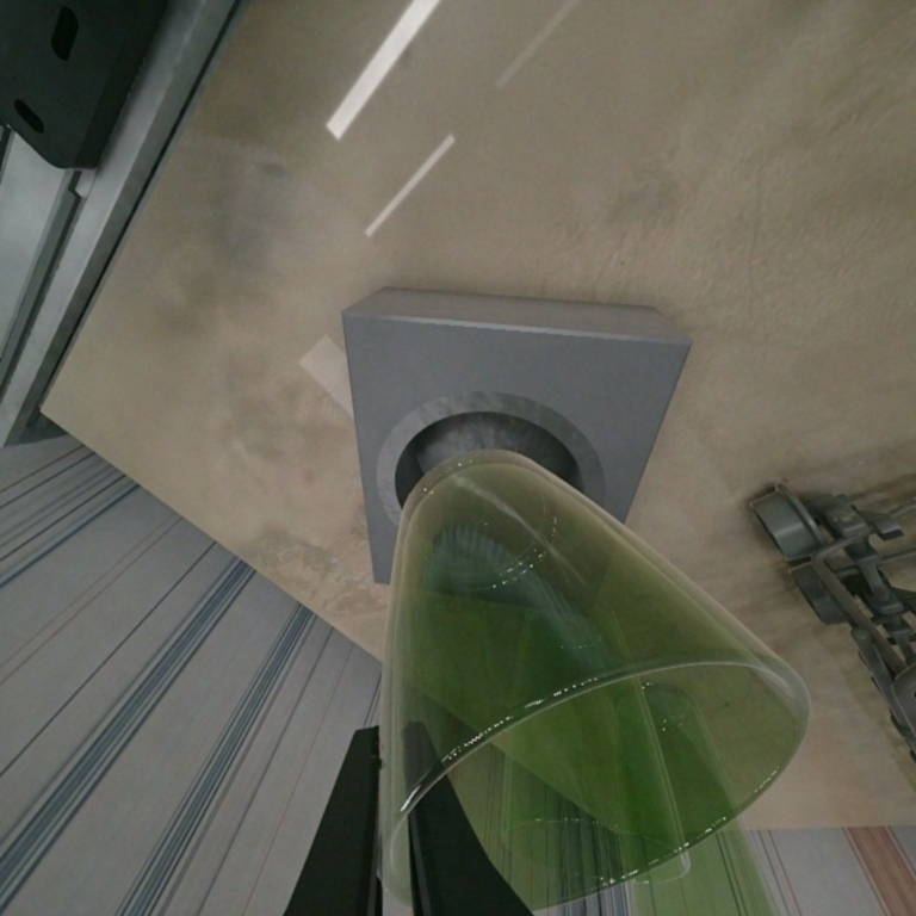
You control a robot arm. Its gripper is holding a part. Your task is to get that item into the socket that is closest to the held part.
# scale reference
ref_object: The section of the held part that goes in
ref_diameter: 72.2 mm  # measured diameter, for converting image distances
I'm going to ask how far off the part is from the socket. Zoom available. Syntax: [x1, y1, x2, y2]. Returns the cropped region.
[240, 310, 810, 880]
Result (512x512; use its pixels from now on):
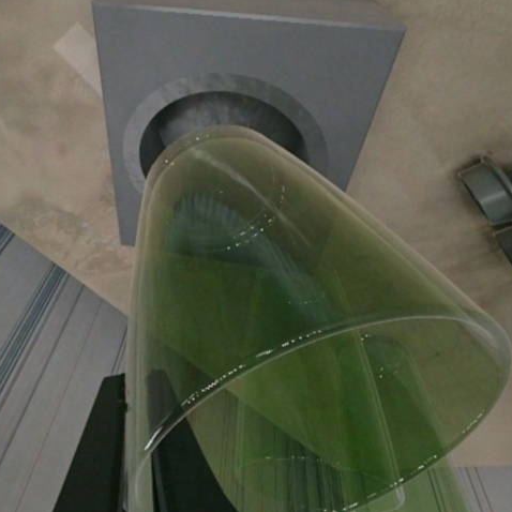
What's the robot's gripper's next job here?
Swing the part's rear end 20.3 degrees to the left and 9.2 degrees away from the viewer, pivoting on its leading end. Shift the part 2.1 mm toward the viewer. Then slide it straight in.
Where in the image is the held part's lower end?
[215, 188]
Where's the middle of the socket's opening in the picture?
[221, 167]
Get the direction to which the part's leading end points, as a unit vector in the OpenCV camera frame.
[-0.21, -0.43, 0.88]
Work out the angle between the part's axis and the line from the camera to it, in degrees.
38.4 degrees
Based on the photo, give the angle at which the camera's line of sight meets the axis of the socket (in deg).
39.1 degrees
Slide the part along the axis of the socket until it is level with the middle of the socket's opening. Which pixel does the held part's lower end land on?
[218, 170]
